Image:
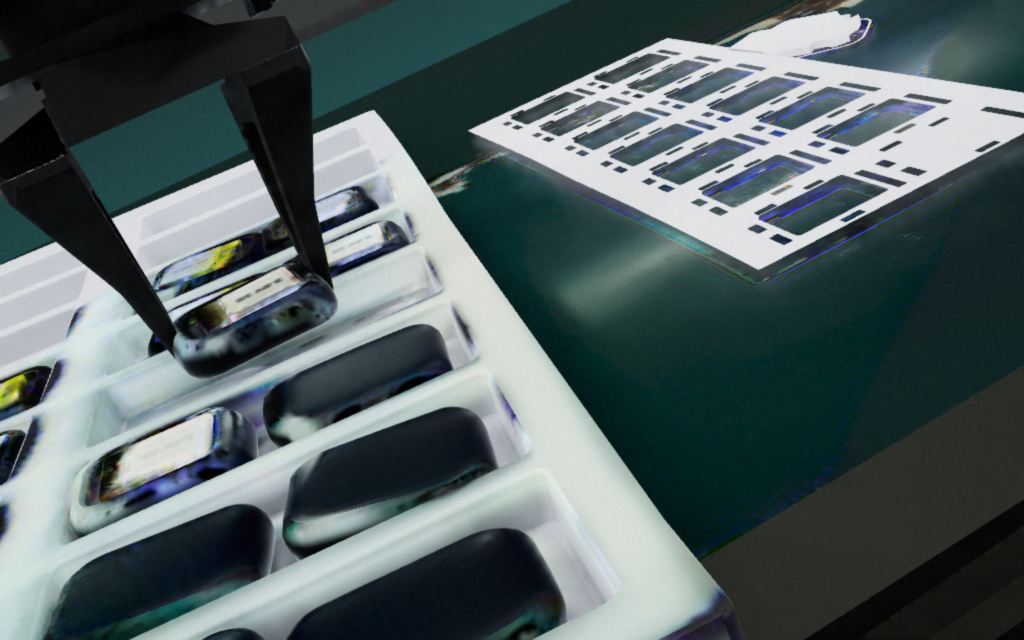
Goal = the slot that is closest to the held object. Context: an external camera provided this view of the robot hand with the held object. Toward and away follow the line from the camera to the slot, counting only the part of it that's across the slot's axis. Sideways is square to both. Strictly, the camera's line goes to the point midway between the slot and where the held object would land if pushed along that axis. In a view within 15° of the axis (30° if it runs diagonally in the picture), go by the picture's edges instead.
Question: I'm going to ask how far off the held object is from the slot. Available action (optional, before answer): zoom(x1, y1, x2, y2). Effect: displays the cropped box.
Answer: zoom(0, 10, 630, 640)
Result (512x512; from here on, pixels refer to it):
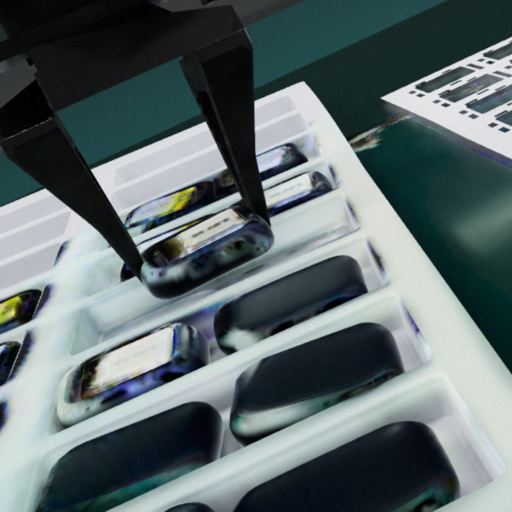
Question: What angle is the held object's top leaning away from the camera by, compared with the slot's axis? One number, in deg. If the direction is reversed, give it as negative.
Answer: 1
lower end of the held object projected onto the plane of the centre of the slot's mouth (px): [214, 272]
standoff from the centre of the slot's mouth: 3 mm
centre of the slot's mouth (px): [214, 269]
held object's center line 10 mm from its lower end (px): [200, 242]
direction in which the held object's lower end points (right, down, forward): [0.34, 0.86, 0.38]
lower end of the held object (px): [211, 265]
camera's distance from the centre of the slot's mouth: 39.2 cm
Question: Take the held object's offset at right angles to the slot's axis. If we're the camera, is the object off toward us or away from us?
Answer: toward us
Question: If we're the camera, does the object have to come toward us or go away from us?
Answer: away from us
